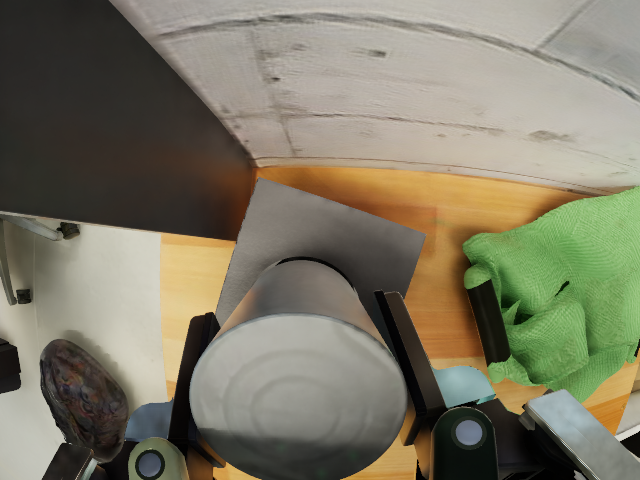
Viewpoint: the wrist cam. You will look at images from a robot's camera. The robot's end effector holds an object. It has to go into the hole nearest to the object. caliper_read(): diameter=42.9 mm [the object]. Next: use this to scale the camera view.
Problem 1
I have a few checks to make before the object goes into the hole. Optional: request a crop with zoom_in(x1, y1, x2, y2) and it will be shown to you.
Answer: zoom_in(110, 150, 380, 420)
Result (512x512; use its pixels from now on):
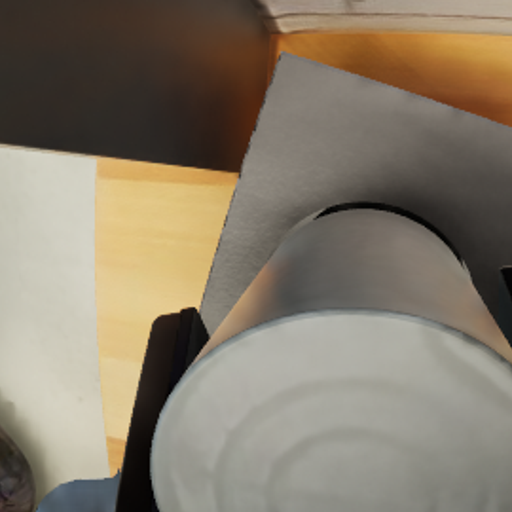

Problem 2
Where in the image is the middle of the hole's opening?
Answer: (364, 312)

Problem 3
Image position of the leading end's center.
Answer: (363, 316)

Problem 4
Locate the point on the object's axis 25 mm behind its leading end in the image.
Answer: (361, 367)

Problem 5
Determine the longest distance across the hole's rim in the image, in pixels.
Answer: 221 px

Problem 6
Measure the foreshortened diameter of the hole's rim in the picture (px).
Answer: 210 px

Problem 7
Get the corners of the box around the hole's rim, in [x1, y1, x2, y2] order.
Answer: [256, 201, 476, 413]

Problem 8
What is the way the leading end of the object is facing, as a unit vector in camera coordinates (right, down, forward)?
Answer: [-0.04, -0.08, 1.00]

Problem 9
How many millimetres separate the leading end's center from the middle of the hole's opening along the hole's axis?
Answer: 4 mm

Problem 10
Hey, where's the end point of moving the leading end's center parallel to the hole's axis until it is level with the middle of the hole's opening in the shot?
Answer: (365, 312)

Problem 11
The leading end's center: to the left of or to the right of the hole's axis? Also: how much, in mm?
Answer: 0 mm

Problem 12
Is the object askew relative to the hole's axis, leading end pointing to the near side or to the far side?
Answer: near side
